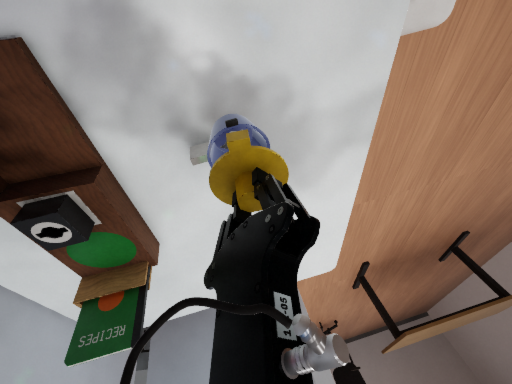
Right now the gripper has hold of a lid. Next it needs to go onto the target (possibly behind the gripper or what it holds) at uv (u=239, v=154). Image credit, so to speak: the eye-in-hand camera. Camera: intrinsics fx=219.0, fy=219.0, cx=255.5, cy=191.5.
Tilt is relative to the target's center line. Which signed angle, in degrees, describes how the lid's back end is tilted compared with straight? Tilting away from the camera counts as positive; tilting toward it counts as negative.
+3°
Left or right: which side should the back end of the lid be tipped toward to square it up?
Right
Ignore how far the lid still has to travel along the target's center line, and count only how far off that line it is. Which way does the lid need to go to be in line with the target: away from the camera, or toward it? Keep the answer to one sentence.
It needs to go away from the camera.
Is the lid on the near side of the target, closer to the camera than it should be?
Yes
